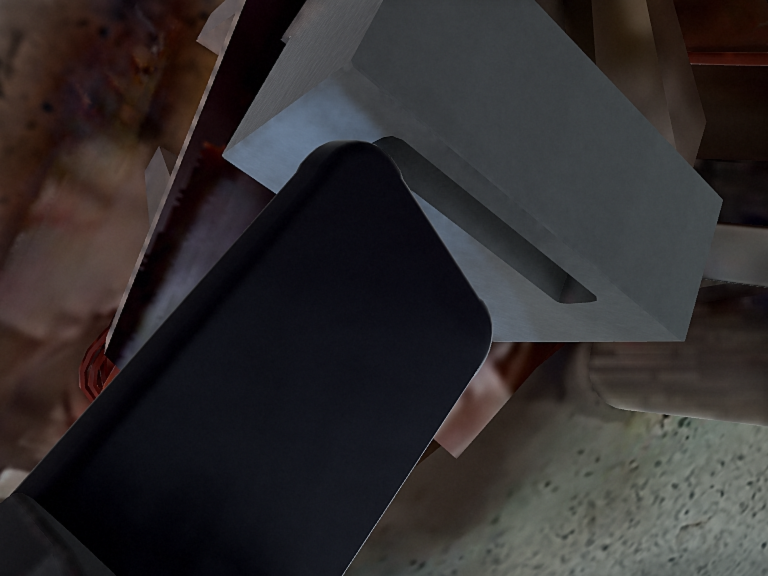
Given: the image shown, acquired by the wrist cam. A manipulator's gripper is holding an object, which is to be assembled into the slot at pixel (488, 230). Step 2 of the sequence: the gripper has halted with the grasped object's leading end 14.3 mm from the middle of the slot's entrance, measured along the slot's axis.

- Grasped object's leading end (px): x=432, y=237
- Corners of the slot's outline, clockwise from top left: x=358, y=149, x=393, y=132, x=602, y=301, x=559, y=304
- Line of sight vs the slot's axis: 63 deg
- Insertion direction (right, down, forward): [0.39, -0.86, 0.32]
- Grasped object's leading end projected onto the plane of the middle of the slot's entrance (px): x=451, y=193
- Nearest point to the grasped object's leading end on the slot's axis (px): x=471, y=272
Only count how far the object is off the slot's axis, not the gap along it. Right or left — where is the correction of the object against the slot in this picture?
Right
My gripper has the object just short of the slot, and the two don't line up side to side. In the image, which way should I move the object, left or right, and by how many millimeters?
Right, 13.4 mm
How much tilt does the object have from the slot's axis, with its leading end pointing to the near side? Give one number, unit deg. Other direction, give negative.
-2
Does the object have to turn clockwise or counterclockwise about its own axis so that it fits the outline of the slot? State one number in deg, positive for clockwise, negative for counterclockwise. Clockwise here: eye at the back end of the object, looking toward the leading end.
-16
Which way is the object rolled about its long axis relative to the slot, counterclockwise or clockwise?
Clockwise
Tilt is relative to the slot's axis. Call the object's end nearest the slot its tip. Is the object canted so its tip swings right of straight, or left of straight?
Right
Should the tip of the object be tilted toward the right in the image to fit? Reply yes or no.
no
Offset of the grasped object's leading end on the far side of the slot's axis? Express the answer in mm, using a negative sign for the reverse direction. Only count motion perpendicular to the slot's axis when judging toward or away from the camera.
-12.2
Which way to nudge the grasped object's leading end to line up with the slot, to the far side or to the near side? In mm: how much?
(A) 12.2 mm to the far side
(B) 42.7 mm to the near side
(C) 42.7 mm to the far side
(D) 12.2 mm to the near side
A
